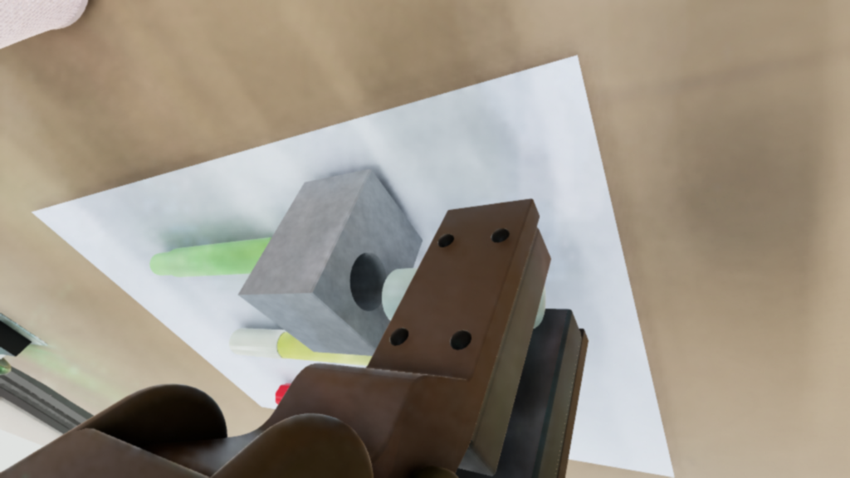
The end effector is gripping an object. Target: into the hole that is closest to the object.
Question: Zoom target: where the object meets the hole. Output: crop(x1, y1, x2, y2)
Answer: crop(300, 210, 480, 390)
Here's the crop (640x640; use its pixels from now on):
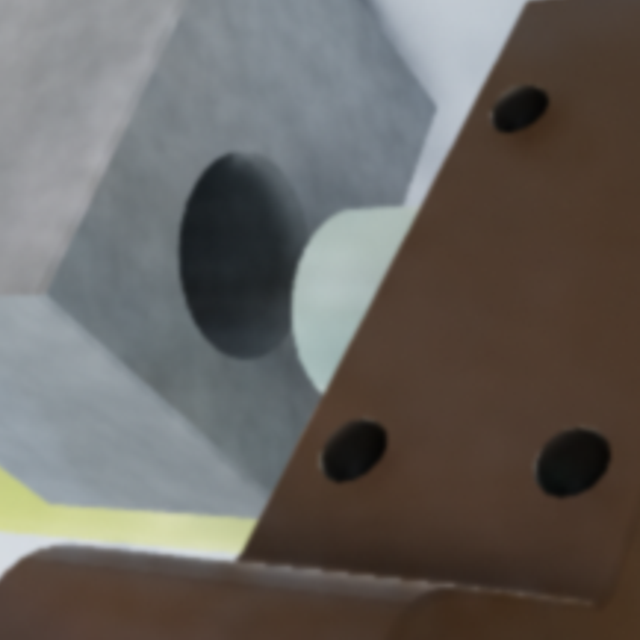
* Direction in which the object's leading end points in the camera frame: [-0.82, 0.08, 0.57]
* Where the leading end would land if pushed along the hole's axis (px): (249, 310)
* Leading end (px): (354, 308)
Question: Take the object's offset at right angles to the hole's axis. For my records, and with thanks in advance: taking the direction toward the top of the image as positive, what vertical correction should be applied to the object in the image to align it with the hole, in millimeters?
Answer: +4.5 mm
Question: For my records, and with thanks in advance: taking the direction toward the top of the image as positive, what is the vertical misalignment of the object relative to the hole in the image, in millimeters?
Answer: -4.5 mm
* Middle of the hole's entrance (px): (247, 254)
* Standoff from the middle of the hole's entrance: 10.2 mm
